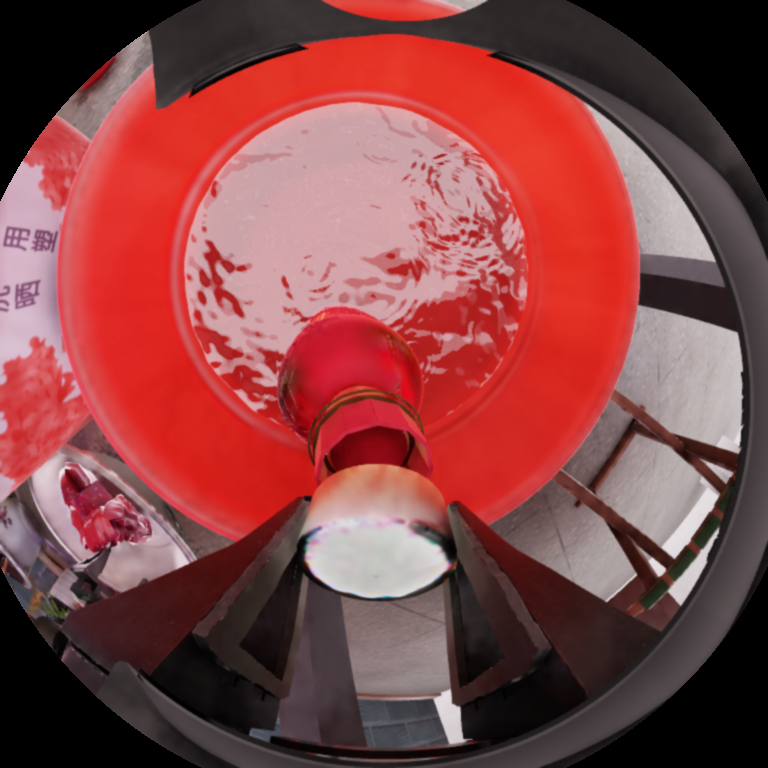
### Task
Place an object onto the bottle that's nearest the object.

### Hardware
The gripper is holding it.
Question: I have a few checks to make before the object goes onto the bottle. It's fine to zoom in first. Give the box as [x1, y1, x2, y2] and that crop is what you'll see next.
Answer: [240, 330, 530, 620]
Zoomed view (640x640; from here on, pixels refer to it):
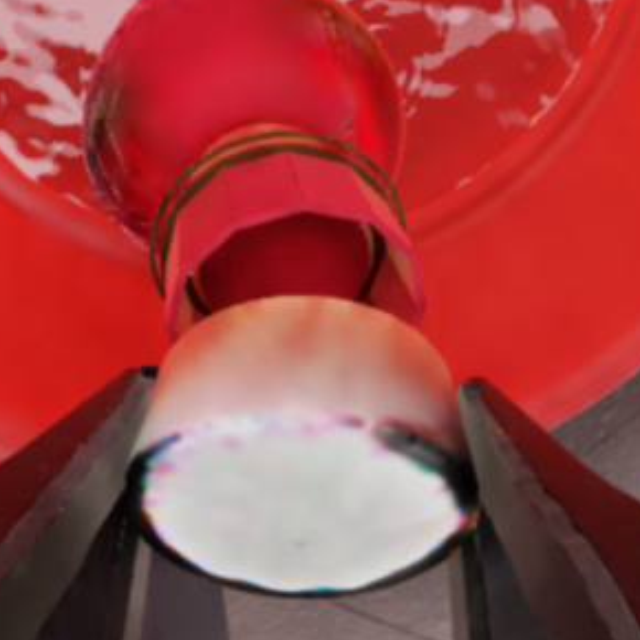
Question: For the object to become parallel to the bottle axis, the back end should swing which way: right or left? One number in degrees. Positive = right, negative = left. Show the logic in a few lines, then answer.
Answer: Leading end at (304, 407)
20 mm back along its center line: (300, 514)
If it were straight, that would be at (332, 509)
The difference has a component of 32.6 px left
At about 7.63 px/mm, that's 32.6 / 7.63 = 4.3 mm
Its back end leans asin(4.3 / 20) = 12° that way, so its leading end points right
So: 12
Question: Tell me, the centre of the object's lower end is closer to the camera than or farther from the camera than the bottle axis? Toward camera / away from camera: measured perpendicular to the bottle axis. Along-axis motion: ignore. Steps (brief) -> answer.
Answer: Leading end at (304, 407), bottle at (301, 320)
Gap along the axis ≈ 6.6 mm
Pushed straight on, it lands at (297, 379)
Its miss has a component of 56.3 px farther from the camera
Scale that way ≈ 4.71 px/mm
Offset = 56.3 / 4.71 = 12.0 mm
So: farther
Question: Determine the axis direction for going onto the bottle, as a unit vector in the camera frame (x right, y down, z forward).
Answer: [-0.20, -0.34, 0.92]
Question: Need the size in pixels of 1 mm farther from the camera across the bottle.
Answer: 5.1
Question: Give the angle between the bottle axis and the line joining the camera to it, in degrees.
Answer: 39
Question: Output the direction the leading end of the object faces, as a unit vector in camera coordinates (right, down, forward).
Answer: [0.02, -0.37, 0.93]
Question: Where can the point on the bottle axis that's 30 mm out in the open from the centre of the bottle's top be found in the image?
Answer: (347, 472)
